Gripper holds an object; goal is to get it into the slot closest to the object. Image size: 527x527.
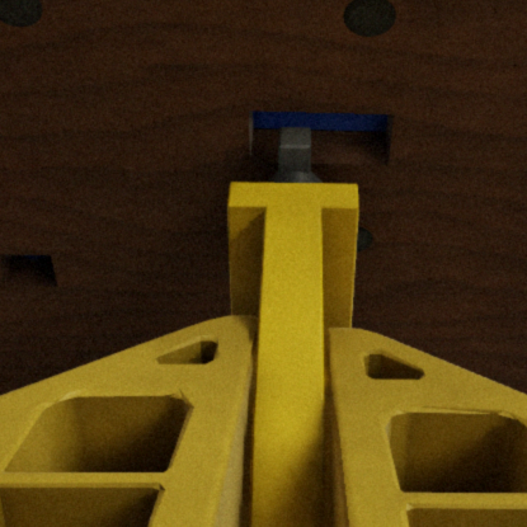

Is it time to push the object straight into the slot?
No. Swing the object's tail end 6.7° further from the camera, pivoting on its leading end. Shift the object 3.2 mm to the right and 5.3 mm nearer to the camera. Then push it straight in.
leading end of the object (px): [294, 174]
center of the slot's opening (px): [320, 138]
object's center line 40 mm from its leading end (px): [288, 458]
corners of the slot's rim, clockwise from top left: [249, 111], [393, 115], [387, 164], [250, 160]
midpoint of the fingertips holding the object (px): [290, 373]
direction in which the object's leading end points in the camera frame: [-0.02, -0.54, 0.84]
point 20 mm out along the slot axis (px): [319, 268]
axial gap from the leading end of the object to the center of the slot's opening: 1.5 mm
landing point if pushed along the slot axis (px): [294, 166]
